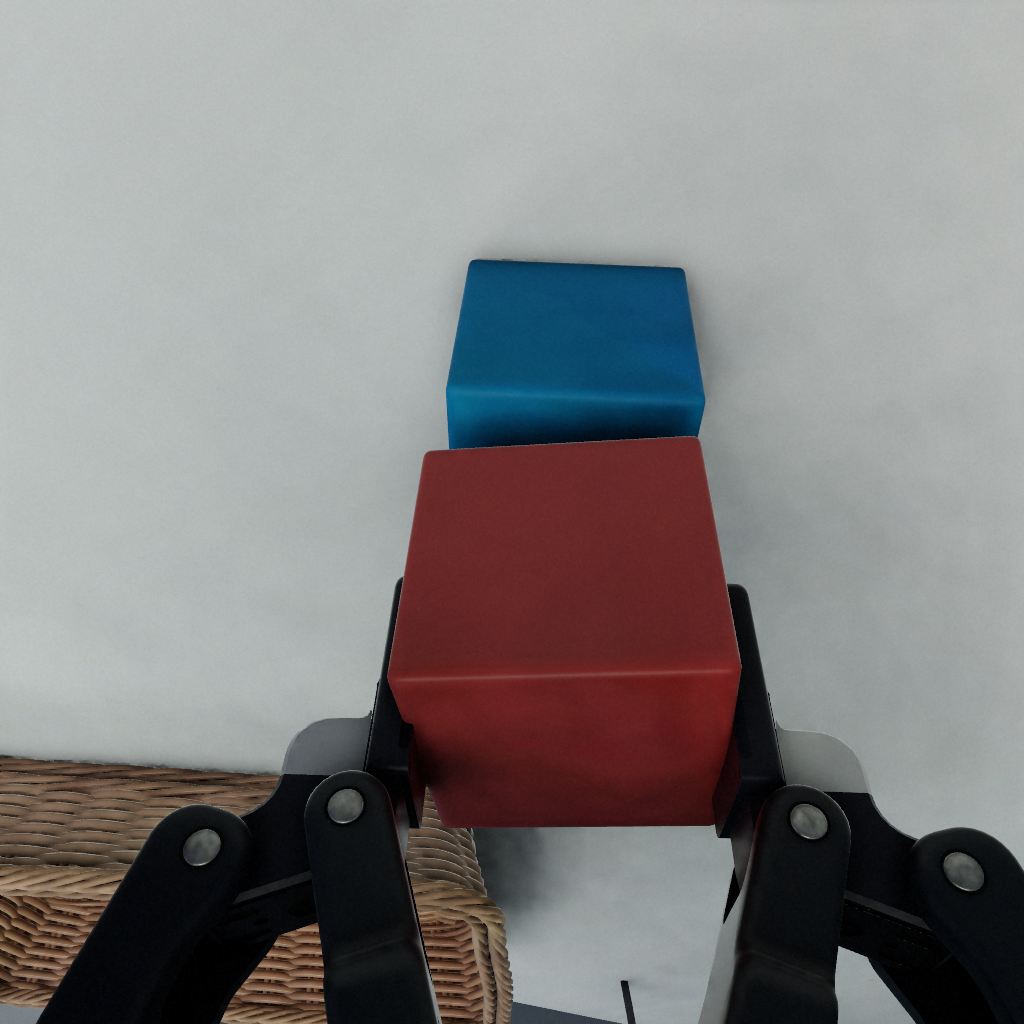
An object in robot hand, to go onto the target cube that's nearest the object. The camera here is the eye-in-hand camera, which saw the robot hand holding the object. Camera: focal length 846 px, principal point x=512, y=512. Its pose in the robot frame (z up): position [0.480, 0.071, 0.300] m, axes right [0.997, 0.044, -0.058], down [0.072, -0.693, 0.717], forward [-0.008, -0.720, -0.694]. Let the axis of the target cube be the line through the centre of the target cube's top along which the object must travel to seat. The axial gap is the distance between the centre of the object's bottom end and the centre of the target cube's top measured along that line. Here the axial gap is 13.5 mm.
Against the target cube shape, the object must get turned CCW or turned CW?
CW

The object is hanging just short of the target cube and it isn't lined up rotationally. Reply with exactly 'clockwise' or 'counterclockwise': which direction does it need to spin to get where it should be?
clockwise

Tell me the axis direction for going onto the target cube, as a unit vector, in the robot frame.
[0.00, 0.00, -1.00]

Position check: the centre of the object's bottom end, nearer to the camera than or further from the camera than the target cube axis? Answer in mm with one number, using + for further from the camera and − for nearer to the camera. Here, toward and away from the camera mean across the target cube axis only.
-0.6

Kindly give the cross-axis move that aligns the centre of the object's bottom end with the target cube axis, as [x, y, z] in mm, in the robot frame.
[0.0, -0.6, 0.0]

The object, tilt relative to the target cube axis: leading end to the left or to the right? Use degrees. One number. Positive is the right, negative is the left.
-1
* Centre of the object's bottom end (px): x=567, y=533
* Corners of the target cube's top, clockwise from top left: x=443, y=388, x=708, y=400, x=670, y=570, x=454, y=559
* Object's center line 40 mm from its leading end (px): x=569, y=710
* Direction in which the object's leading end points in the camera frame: [0.04, -0.72, 0.70]
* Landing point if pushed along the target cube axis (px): x=568, y=486
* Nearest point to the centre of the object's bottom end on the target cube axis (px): x=567, y=535
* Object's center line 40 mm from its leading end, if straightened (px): x=564, y=711
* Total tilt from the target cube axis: 1 degree
